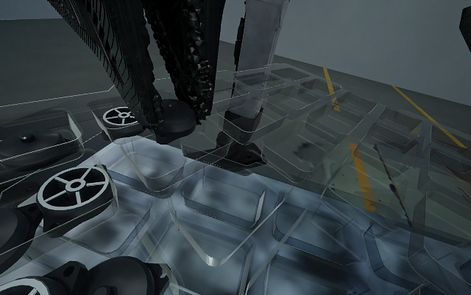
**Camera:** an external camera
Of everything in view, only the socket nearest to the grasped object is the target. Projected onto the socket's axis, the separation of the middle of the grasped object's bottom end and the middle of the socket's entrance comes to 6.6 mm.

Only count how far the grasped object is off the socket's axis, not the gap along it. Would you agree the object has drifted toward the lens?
No
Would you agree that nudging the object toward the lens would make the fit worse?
No
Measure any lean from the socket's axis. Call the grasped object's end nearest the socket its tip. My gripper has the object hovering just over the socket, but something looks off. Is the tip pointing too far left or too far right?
Too far left.
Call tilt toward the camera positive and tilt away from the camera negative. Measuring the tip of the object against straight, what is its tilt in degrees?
-4°
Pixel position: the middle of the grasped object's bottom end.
(172, 122)
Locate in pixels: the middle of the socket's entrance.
(181, 138)
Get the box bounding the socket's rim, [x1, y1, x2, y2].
[114, 112, 237, 181]
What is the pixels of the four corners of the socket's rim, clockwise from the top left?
(114, 139), (201, 112), (237, 138), (148, 181)
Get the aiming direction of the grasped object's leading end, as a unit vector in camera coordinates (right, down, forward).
[-0.22, 0.72, 0.66]
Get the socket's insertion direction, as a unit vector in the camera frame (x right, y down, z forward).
[-0.17, 0.77, 0.62]
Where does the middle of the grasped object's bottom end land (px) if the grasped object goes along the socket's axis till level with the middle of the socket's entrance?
(172, 135)
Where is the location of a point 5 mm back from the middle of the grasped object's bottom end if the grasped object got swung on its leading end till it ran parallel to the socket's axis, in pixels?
(171, 111)
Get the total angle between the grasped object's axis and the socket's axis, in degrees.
5°
